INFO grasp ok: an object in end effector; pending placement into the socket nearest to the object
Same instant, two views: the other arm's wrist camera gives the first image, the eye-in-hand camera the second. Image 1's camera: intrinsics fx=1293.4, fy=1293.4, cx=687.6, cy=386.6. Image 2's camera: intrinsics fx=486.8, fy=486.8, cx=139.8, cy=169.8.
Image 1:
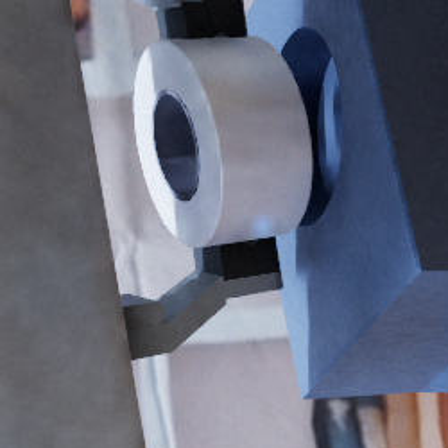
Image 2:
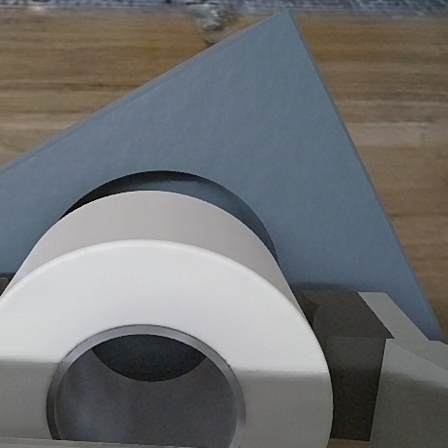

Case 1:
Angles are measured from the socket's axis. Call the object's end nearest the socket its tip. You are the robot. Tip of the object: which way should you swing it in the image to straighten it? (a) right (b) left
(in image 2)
b

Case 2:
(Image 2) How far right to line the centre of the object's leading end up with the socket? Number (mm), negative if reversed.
3.4

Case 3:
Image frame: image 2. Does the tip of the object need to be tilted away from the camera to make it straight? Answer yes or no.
yes

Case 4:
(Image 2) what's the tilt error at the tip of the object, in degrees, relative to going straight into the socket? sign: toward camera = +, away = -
+2.7°
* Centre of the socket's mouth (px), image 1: (303, 127)
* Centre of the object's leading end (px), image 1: (265, 137)
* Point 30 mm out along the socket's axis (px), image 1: (191, 120)
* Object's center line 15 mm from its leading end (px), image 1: (211, 142)
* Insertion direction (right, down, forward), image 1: [0.79, -0.06, 0.61]
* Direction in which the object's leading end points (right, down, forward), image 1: [0.73, -0.21, 0.65]
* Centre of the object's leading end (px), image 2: (150, 322)
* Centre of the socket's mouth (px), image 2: (159, 294)
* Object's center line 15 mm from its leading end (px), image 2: (147, 371)
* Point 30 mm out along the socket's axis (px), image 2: (185, 371)
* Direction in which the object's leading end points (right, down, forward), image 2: [0.05, -0.23, 0.97]
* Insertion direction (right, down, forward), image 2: [-0.10, -0.14, 0.98]
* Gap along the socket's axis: 10.8 mm
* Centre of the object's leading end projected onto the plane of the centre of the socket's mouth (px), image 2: (144, 299)
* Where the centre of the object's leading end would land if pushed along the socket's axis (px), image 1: (304, 139)
